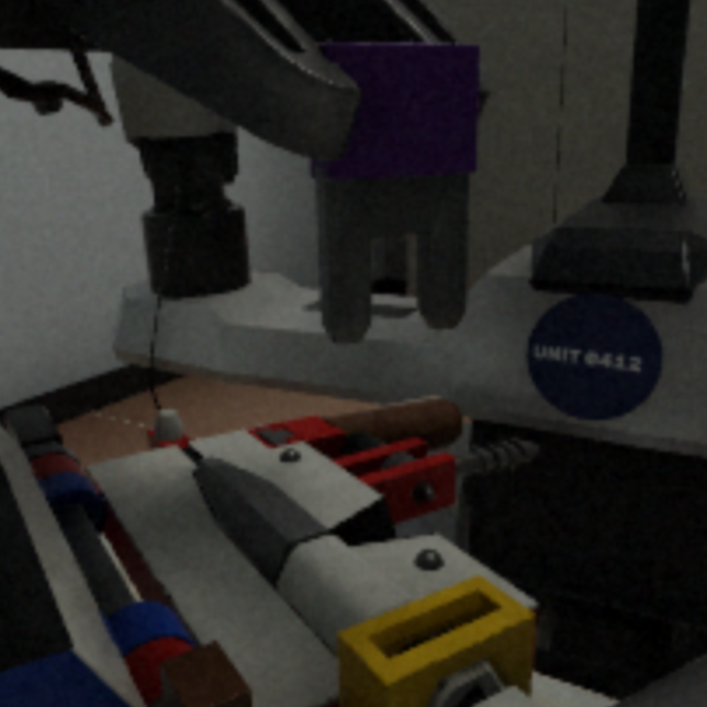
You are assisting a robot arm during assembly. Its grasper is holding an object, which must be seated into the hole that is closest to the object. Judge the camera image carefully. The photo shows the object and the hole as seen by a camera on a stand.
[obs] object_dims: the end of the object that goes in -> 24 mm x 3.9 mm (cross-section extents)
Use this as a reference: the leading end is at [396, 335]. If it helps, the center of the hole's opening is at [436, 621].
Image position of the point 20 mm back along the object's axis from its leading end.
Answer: [394, 207]

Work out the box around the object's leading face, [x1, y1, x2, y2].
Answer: [327, 324, 461, 346]

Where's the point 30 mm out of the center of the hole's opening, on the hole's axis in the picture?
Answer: [439, 462]

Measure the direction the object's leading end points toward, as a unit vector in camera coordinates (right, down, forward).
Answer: [0.03, 0.96, 0.29]

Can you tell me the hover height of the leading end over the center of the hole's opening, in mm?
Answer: 51

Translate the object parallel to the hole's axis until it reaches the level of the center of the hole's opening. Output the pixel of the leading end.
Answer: [396, 609]

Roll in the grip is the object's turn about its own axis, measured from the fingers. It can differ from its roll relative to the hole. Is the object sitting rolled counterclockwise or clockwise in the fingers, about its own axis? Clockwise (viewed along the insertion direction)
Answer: Clockwise

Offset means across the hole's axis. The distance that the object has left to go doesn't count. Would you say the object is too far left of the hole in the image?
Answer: Yes

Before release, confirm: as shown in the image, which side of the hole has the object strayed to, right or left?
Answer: Left

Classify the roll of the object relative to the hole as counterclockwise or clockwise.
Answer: Clockwise
